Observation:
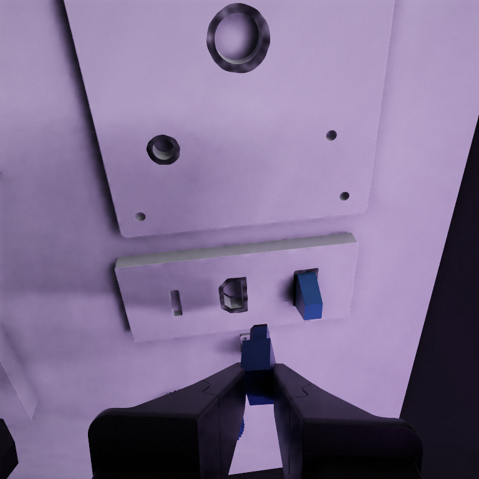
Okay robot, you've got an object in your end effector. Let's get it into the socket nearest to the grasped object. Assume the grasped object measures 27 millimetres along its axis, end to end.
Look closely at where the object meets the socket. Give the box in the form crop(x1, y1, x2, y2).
crop(170, 240, 340, 410)
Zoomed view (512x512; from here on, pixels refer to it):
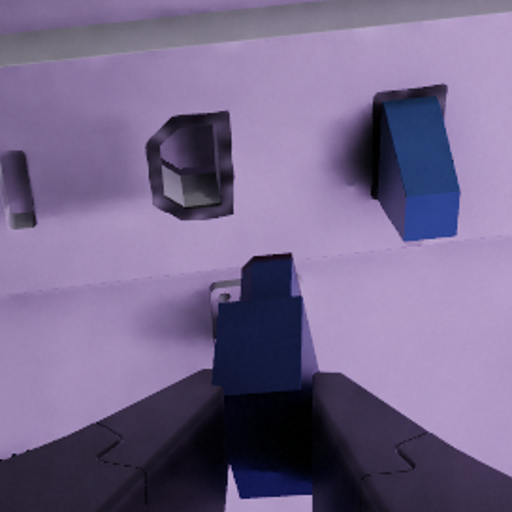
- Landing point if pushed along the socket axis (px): (247, 161)
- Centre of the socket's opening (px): (190, 169)
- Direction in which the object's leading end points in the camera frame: [0.07, -0.55, 0.83]

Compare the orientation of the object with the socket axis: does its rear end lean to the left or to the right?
Left
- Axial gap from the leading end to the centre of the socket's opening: 30 mm
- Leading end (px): (275, 295)
